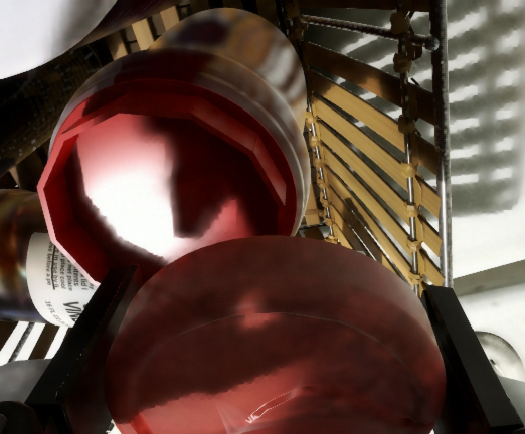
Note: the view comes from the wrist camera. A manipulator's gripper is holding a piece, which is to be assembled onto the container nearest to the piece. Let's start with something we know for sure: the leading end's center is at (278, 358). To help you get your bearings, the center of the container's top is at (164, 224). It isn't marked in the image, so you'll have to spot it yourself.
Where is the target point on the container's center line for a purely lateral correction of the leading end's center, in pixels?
(129, 295)

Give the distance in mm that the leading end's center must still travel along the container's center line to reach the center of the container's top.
25.2 mm

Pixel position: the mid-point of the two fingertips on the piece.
(282, 286)

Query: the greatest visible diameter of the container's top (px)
251 px

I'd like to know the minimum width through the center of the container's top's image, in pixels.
195 px

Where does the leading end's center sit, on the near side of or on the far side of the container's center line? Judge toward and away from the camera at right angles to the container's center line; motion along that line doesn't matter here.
far side

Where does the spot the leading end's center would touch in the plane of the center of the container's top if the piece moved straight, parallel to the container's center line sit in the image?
(283, 281)

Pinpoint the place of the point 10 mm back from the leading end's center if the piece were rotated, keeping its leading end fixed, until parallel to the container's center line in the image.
(275, 400)

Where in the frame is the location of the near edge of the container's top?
(181, 111)

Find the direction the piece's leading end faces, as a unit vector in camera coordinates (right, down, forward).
[-0.01, -0.54, 0.84]

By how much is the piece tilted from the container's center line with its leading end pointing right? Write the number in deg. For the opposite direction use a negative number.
-1

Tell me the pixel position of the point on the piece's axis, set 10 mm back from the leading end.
(276, 400)

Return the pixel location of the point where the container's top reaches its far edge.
(151, 309)
